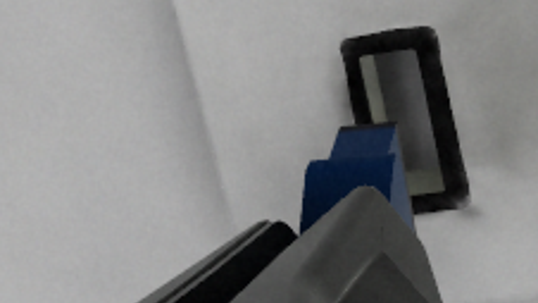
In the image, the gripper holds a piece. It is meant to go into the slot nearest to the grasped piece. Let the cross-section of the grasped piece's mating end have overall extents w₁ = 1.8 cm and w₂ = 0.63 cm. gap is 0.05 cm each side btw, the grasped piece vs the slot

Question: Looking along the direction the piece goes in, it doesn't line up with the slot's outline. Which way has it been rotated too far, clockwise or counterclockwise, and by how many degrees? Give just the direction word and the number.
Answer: clockwise 3

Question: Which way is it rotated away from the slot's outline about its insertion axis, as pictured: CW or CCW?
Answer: CW
